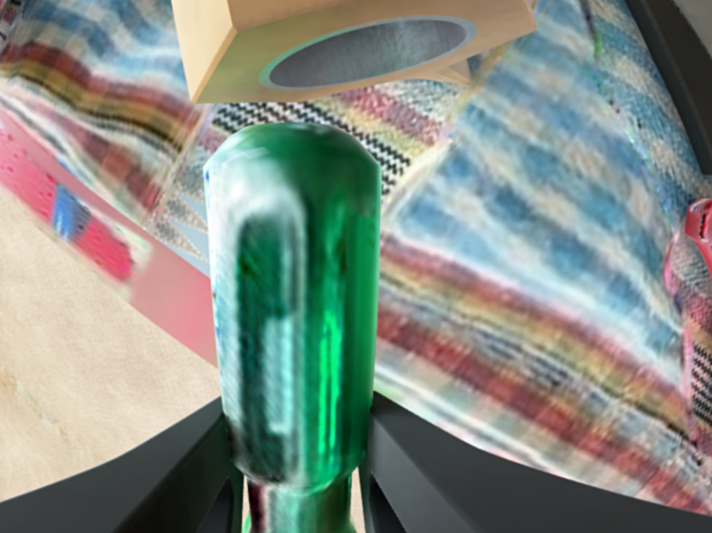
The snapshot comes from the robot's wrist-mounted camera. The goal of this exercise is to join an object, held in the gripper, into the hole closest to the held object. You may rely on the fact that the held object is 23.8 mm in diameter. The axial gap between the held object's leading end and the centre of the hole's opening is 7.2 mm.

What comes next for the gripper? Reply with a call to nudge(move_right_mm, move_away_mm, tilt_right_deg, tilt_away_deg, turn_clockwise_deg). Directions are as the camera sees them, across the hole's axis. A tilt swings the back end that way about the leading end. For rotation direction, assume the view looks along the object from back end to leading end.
nudge(12.4, 0.0, 13, 2, 0)
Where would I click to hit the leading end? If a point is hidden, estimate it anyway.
(291,128)
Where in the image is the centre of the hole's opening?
(368,57)
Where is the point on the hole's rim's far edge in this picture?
(365,78)
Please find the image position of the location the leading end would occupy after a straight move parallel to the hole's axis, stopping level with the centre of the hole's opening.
(279,78)
